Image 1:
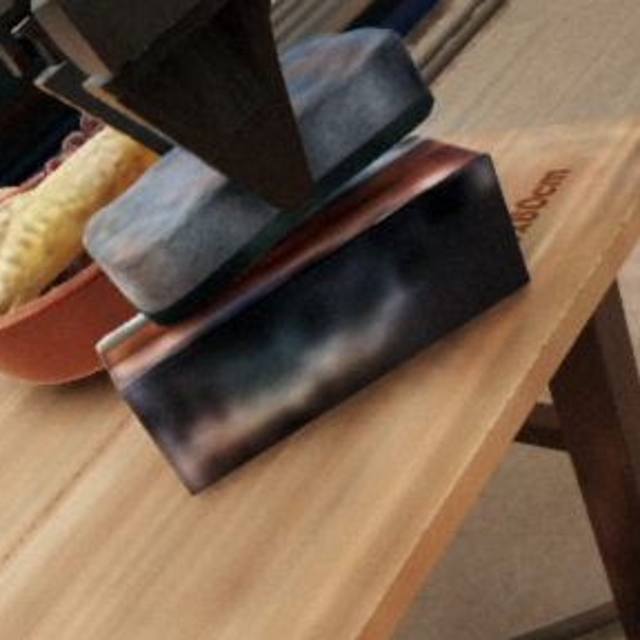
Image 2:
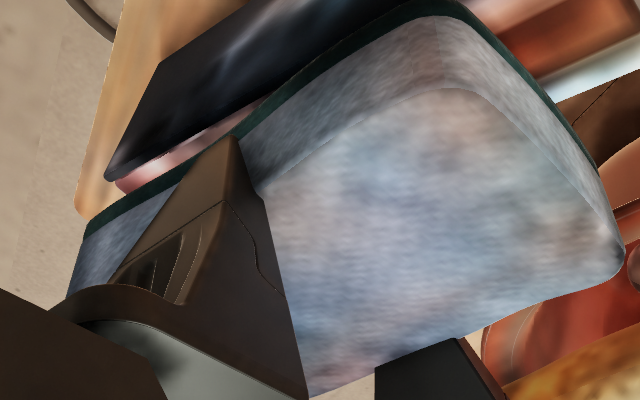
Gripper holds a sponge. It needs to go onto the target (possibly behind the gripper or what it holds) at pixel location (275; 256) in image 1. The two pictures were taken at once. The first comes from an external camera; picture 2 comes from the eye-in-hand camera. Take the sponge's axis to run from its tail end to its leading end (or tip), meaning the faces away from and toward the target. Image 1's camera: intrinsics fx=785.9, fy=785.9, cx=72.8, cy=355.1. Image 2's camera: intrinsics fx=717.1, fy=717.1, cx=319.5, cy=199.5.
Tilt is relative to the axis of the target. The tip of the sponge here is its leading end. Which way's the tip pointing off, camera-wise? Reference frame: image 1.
Toward the camera.
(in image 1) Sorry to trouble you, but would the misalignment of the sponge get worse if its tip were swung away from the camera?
No
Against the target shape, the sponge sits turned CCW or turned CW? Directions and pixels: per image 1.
CCW
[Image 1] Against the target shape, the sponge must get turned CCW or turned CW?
CW
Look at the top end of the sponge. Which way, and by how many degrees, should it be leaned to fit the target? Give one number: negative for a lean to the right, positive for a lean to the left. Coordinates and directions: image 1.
-7.9°
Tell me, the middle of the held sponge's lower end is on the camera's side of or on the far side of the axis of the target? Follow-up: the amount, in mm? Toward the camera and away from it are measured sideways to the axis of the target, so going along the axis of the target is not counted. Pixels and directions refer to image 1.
8.3 mm to the far side
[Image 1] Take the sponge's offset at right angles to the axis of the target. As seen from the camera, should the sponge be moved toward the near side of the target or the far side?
near
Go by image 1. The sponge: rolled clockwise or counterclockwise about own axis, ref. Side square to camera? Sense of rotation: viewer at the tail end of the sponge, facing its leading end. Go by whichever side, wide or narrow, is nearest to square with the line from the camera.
Counterclockwise
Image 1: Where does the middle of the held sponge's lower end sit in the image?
(261, 205)
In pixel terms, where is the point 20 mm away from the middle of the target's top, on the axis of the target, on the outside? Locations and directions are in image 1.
(251, 208)
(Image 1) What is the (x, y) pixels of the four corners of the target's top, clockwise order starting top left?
(92, 343), (415, 131), (492, 152), (120, 394)
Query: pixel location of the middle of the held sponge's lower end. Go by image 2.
(327, 201)
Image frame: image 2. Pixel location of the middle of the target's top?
(336, 128)
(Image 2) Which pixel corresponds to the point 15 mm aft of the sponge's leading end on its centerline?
(327, 252)
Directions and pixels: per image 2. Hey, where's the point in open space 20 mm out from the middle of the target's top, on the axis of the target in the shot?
(323, 189)
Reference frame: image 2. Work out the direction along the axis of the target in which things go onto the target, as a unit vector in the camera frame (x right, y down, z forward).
[0.16, -0.74, 0.66]
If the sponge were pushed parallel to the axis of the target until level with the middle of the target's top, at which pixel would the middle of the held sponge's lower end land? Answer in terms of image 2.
(337, 155)
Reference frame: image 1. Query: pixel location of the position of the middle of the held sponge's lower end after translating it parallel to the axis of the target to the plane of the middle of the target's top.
(279, 241)
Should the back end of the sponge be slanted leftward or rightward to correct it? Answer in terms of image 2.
It should be slanted leftward.
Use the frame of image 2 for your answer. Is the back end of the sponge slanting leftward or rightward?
It slants rightward.
